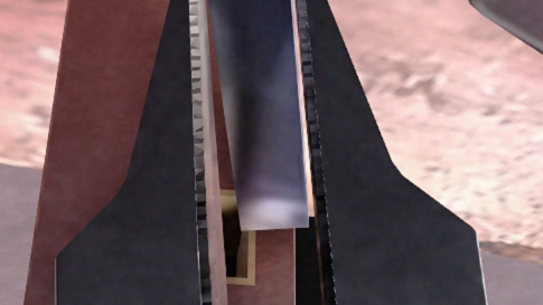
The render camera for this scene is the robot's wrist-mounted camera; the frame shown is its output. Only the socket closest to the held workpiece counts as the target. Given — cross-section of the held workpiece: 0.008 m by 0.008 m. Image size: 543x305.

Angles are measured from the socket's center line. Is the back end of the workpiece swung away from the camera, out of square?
Yes
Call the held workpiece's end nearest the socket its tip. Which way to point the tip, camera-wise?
Away from the camera.
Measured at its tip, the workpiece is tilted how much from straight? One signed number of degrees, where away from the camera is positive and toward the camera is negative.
-8°
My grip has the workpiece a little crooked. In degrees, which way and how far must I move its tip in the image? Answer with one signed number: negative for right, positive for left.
12°
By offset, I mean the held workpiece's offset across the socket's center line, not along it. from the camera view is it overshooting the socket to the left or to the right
to the right
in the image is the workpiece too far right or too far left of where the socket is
too far right
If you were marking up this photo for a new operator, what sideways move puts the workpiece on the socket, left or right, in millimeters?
Left, 8 mm
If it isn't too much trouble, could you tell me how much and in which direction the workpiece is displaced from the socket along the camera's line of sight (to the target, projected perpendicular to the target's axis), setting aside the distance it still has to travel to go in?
2 mm away from the camera
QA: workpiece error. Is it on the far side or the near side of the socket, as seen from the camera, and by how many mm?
Far side, 2 mm
